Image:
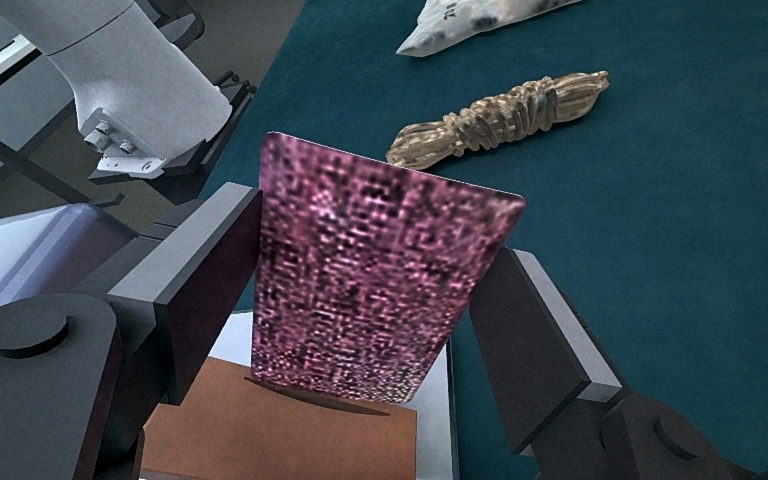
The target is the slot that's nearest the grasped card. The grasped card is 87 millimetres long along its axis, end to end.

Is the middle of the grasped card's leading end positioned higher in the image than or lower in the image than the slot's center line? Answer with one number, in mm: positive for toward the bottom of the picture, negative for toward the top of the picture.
0

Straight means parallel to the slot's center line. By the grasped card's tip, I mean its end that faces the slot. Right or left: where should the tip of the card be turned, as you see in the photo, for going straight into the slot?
left

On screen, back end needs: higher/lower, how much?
Lower, 12°

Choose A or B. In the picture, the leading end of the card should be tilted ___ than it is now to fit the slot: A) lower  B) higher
B
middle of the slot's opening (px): (321, 401)
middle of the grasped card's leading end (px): (332, 393)
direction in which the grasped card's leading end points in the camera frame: [-0.26, 0.79, 0.56]
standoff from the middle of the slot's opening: 11 mm
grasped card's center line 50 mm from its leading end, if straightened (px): (397, 336)
